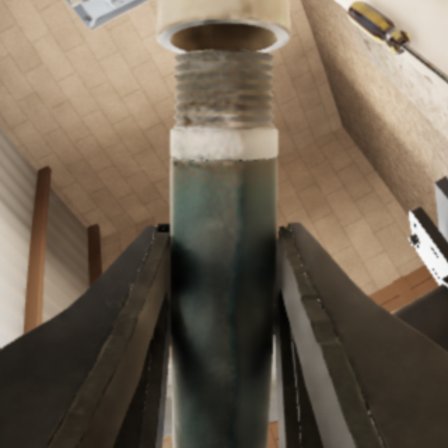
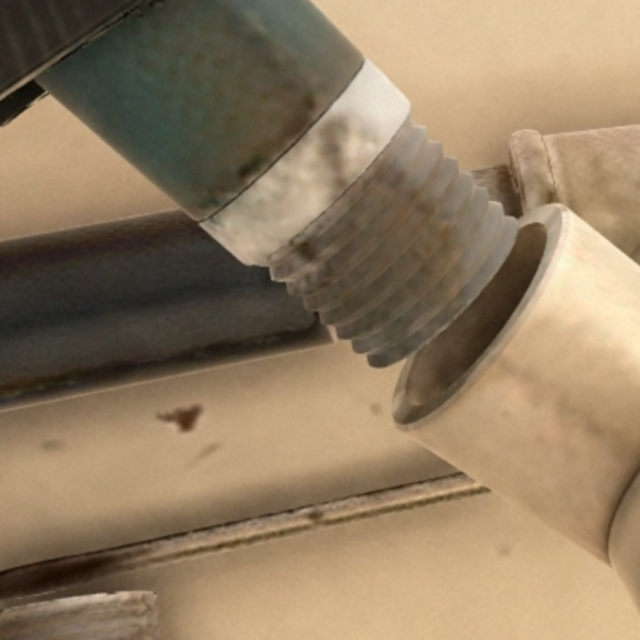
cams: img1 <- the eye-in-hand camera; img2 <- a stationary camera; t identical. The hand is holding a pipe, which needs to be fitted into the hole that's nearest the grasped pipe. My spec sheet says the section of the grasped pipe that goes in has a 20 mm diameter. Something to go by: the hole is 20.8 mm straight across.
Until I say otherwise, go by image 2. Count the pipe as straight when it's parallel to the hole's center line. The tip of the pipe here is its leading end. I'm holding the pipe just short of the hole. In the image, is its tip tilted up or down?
Down
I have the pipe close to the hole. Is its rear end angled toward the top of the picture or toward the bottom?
Top
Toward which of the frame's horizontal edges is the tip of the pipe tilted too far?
Toward the bottom edge
